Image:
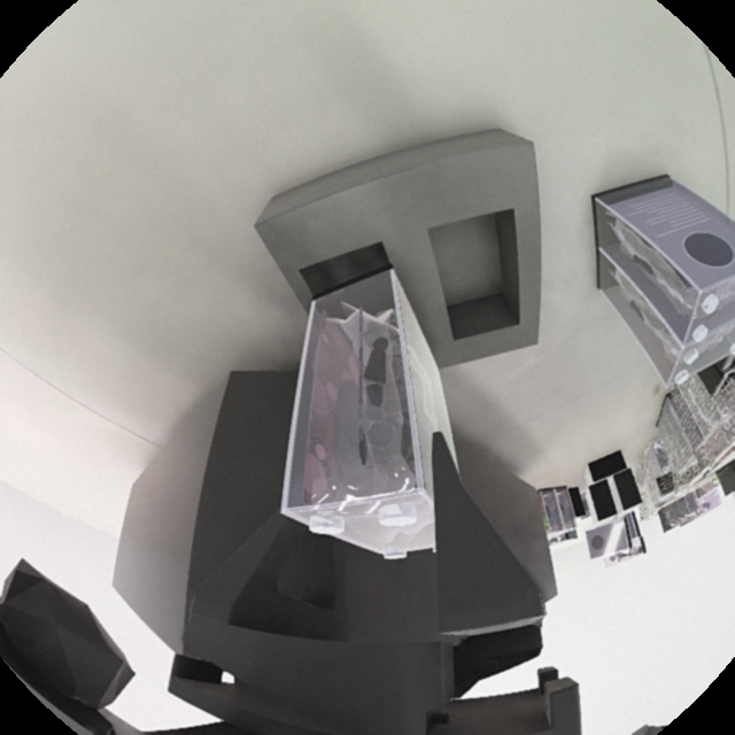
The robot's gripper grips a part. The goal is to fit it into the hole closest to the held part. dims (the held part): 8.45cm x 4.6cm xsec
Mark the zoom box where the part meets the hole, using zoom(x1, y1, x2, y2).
zoom(150, 130, 570, 550)
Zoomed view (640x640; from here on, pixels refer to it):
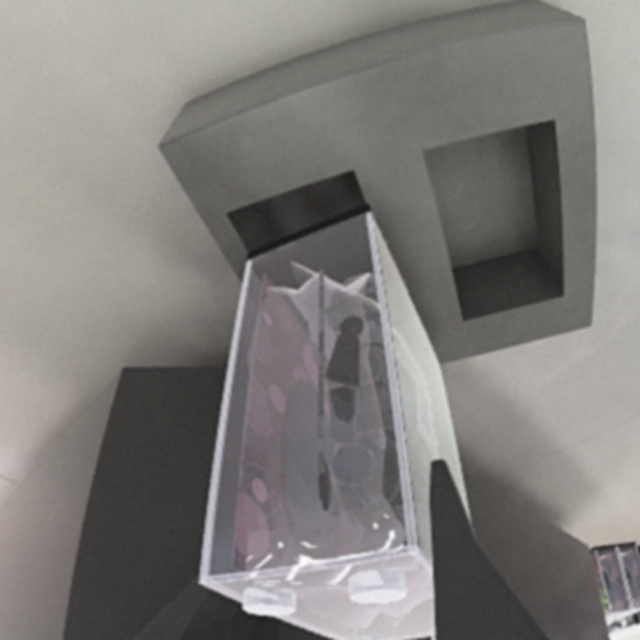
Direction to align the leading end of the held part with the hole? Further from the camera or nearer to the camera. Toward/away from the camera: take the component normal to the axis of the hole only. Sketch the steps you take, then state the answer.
Leading end at (354, 311), hole at (329, 279)
Gap along the axis ≈ 14.2 mm
Pushed straight in, it lands at (352, 287)
Its miss has a component of 9.9 px further from the camera
Scale that way ≈ 1.87 px/mm
Offset = 9.9 / 1.87 = 5.3 mm
So: nearer
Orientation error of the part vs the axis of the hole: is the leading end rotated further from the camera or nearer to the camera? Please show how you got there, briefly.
Leading end at (354, 311)
50 mm back along its center line: (362, 414)
If it were straight, that would be at (363, 417)
The difference has a component of 2.9 px nearer to the camera
At about 1.75 px/mm, that's 2.9 / 1.75 = 1.7 mm
Its tail end leans asin(1.7 / 50) = 2° that way, so its leading end points further from the camera
So: further
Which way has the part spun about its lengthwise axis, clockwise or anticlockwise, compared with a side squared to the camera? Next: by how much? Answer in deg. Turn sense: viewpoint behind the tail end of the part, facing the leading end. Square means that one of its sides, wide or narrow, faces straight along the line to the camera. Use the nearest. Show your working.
Across its leading end, its midline runs from (301, 329) to (409, 292)
Square to the camera, that would run from (295, 316) to (412, 307)
So it's rolled about 19° anticlockwise
So: anticlockwise, 19 degrees
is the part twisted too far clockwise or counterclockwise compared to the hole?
counterclockwise
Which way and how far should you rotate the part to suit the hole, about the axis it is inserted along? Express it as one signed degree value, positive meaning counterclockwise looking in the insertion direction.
-5°
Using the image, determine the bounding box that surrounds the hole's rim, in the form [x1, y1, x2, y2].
[225, 169, 411, 359]
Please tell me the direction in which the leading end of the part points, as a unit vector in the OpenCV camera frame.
[-0.02, -0.73, 0.68]
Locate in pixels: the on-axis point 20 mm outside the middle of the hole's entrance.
(330, 313)
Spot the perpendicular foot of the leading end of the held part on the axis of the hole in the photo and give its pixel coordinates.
(330, 302)
